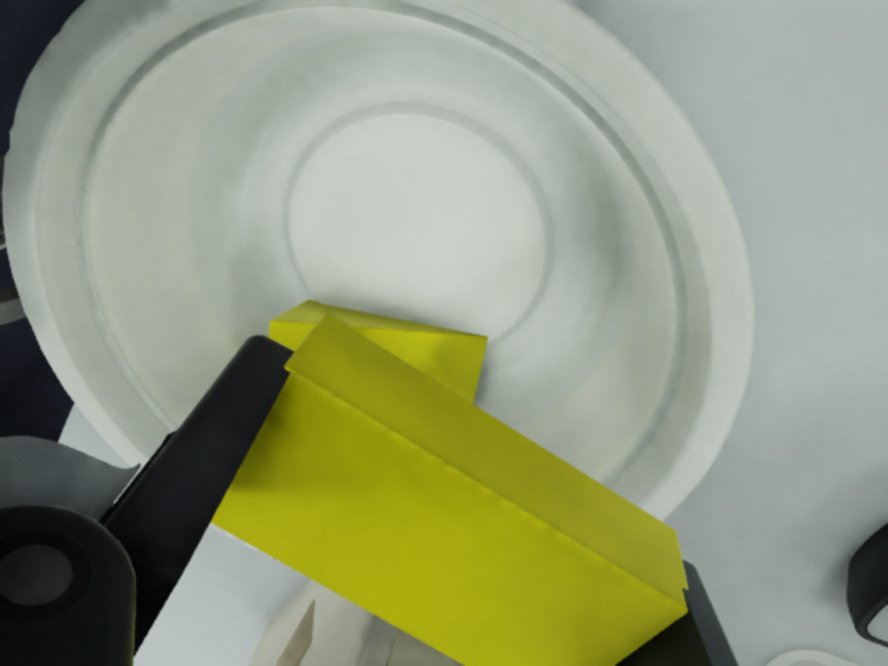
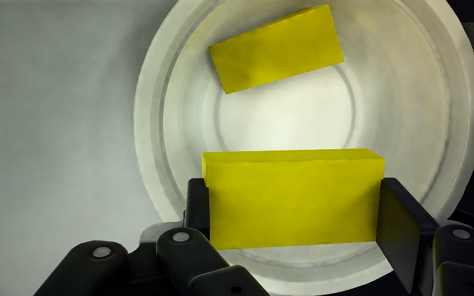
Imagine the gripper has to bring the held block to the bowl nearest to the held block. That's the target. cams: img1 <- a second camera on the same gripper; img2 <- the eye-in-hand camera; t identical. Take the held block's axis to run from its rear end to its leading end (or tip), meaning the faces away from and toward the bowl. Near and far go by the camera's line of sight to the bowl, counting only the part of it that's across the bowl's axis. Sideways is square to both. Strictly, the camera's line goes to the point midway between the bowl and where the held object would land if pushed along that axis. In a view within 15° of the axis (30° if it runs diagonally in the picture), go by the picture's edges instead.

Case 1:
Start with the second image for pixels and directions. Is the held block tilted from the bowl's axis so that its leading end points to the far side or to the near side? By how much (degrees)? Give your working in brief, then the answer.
If it were straight, the held block would be seen about 19° from end-on
It's seen about 24° from end-on
Its rear end leans 24 - 19 = 5° to the far side, so its leading end points to the near side
Answer: near side, 5°
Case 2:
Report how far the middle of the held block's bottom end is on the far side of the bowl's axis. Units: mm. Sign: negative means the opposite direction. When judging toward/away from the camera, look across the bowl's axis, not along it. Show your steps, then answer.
The second image: leading end at (285, 190), bowl at (316, 125)
The first image: leading end at (453, 487), bowl at (350, 362)
Let g be the gap along the axis, d the offset away from the second image's camera, and s the offset downward in the second image
s ≈ 27.7 mm
In the second image it looks -2.7 mm out along the axis: 0.31 g + 0.93 d - 0.2 s = -2.7
In the first image it looks 9.2 mm out along the axis: 0.65 g - 0.43 d - 0.63 s = 9.2
Solving: g = 35.2 mm, d = -8.7 mm
Answer: -8.7
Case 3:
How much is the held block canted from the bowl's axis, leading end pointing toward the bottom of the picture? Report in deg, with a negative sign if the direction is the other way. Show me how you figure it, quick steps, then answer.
Leading end at (285, 190)
10 mm back along its center line: (292, 199)
If it were straight, that would be at (292, 197)
The difference has a component of 2.0 px toward the bottom of the picture
At about 2.96 px/mm, that's 2.0 / 2.96 = 0.7 mm
Its rear end leans asin(0.7 / 10) = 4° that way, so its leading end points toward the top of the picture
Answer: -4
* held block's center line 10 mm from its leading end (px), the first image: (441, 536)
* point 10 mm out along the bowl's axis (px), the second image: (323, 128)
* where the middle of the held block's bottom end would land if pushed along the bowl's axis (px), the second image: (266, 171)
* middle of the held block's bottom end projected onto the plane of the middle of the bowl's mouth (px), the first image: (485, 356)
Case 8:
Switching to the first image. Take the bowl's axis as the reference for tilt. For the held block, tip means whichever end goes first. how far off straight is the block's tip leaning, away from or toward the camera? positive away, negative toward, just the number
+5°
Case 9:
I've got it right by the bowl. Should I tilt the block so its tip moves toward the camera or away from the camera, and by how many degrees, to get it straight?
Tip toward the camera, 5°
